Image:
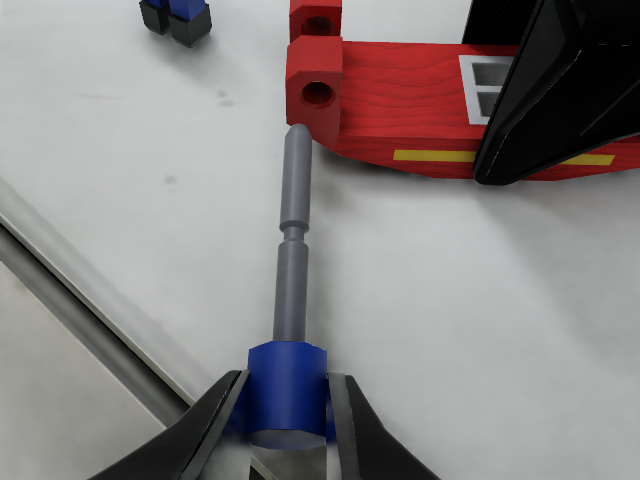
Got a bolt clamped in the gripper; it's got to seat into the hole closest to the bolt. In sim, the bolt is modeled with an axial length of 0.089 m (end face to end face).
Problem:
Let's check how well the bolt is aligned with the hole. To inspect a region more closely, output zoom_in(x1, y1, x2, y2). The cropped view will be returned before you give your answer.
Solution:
zoom_in(160, 0, 420, 260)
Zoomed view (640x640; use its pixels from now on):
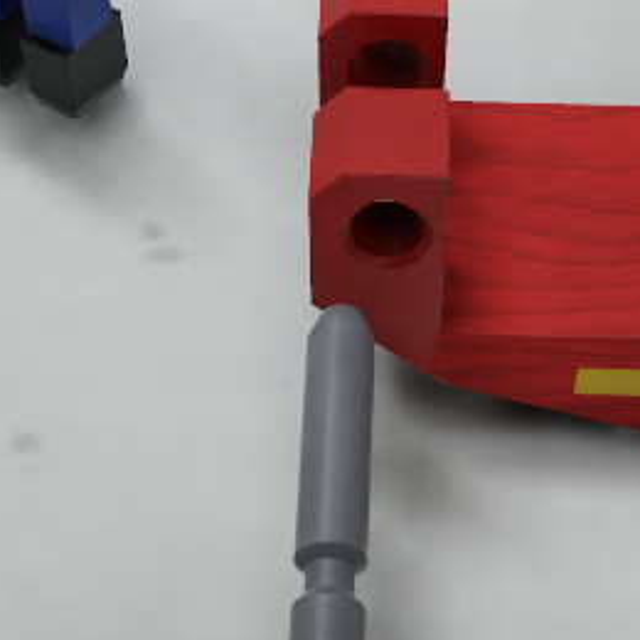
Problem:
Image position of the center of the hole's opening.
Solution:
(389, 72)
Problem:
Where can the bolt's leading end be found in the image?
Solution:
(342, 316)
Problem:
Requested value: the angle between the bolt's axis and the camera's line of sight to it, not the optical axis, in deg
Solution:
49.2
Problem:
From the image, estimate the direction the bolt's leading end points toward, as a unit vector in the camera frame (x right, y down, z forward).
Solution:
[0.02, -0.86, 0.51]
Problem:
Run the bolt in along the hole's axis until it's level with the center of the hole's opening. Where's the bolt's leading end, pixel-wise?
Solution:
(349, 116)
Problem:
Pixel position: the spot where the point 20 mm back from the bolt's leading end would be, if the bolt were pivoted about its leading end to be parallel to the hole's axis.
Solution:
(337, 451)
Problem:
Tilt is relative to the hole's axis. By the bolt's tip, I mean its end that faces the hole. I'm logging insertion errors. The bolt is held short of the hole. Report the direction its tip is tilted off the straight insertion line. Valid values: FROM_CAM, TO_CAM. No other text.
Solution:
TO_CAM
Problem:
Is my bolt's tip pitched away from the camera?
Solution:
No.
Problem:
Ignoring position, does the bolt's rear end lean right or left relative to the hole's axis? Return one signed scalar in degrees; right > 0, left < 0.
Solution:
-0.5
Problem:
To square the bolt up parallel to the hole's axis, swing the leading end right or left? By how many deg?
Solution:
0.5 degrees left
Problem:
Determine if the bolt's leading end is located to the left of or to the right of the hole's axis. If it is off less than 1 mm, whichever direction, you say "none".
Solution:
Left
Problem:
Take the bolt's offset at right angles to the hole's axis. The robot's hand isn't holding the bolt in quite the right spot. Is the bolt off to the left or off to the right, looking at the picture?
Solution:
It's off to the left.
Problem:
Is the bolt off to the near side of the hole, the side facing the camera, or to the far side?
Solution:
far
